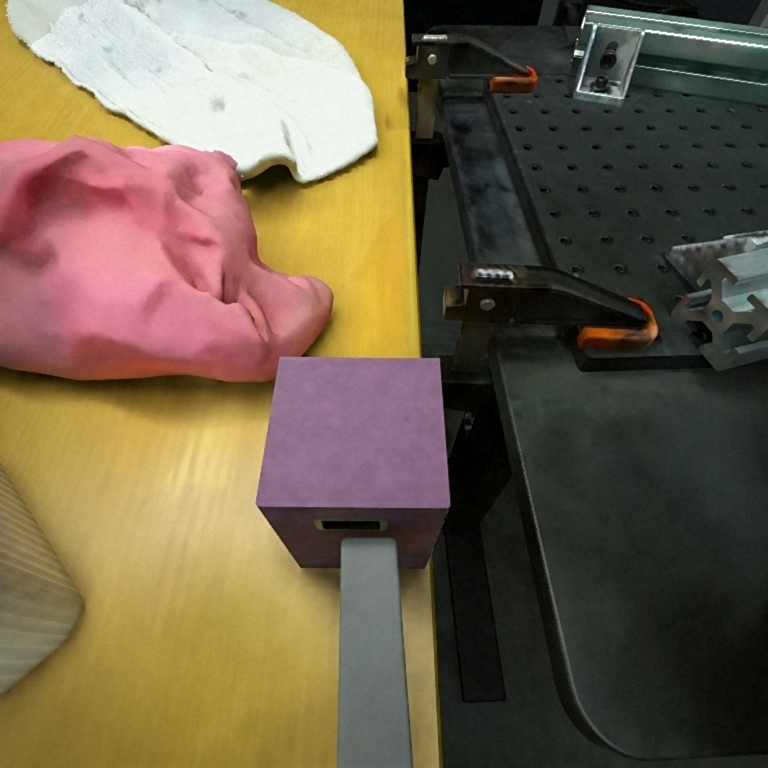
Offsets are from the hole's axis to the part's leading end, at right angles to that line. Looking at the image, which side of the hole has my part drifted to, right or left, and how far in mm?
Right, 5.3 mm
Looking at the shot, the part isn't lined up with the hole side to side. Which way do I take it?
Left
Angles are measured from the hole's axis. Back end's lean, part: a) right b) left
a
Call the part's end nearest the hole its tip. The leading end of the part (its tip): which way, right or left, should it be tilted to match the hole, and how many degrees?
Right, 2°
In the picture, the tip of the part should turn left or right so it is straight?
right
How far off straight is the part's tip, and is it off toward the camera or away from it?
16°, away from the camera
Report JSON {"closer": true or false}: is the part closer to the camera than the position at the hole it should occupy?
{"closer": false}
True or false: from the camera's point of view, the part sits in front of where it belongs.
False
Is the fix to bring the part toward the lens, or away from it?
Toward the lens, 5.1 mm.
